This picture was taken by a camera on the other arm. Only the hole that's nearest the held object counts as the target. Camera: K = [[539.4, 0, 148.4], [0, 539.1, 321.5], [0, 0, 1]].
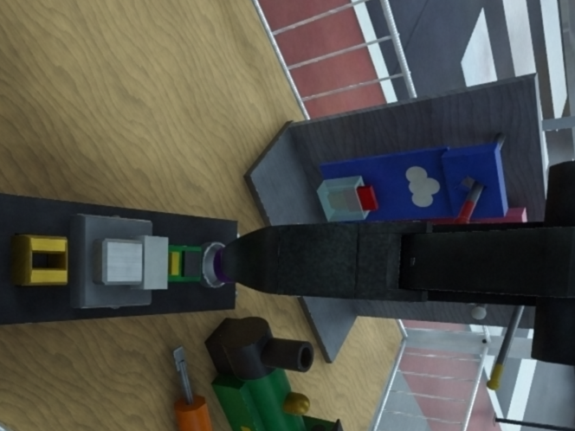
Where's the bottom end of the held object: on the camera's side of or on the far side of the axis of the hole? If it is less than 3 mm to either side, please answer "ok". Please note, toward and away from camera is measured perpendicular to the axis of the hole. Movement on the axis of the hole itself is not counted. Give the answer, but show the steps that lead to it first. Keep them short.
Leading end at (223, 265), hole at (217, 264)
Gap along the axis ≈ 3.8 mm
Pushed straight in, it lands at (217, 265)
Its miss has a component of 0.3 px away from the camera
Scale that way ≈ 1.25 px/mm
Offset = 0.3 / 1.25 = 0.2 mm
Answer: ok
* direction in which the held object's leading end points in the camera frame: [-0.70, -0.04, 0.71]
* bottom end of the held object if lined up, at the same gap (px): (223, 264)
